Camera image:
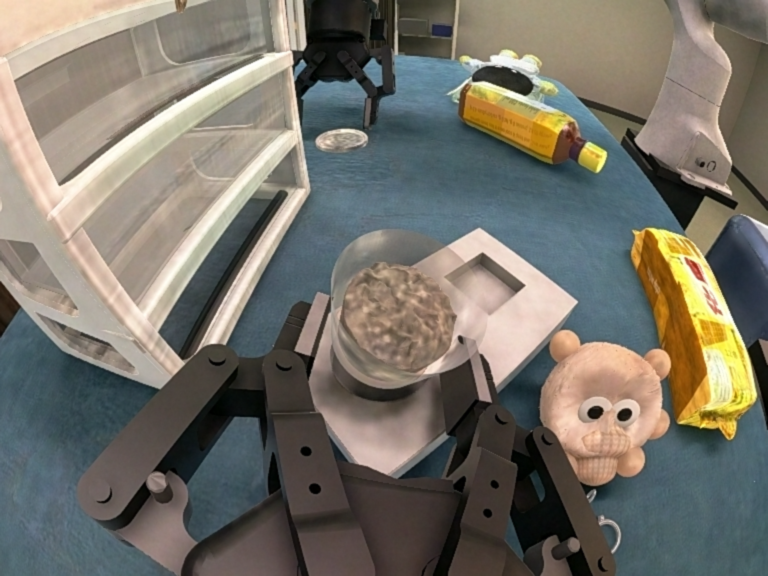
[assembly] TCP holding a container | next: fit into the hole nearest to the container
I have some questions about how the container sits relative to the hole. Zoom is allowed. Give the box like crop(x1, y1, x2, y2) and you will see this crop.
crop(280, 240, 490, 450)
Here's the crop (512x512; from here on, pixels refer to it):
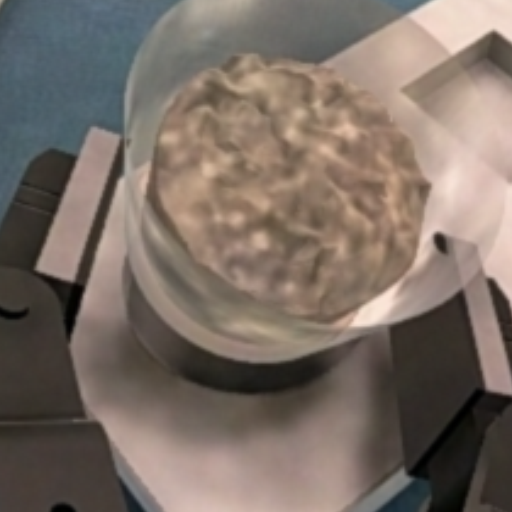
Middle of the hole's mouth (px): x=249, y=275
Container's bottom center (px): x=251, y=241
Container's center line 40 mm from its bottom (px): x=328, y=130
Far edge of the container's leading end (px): x=257, y=133

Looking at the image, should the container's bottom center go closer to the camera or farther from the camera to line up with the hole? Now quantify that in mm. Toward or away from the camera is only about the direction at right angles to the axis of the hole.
Farther, 0.3 mm

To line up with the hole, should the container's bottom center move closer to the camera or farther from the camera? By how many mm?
Farther, 0.3 mm

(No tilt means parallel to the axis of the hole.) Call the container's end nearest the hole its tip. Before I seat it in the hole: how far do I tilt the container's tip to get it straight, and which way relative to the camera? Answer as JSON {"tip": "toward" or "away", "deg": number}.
{"tip": "toward", "deg": 8}

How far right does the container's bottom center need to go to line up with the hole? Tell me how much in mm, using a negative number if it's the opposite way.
-0.2
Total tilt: 18°
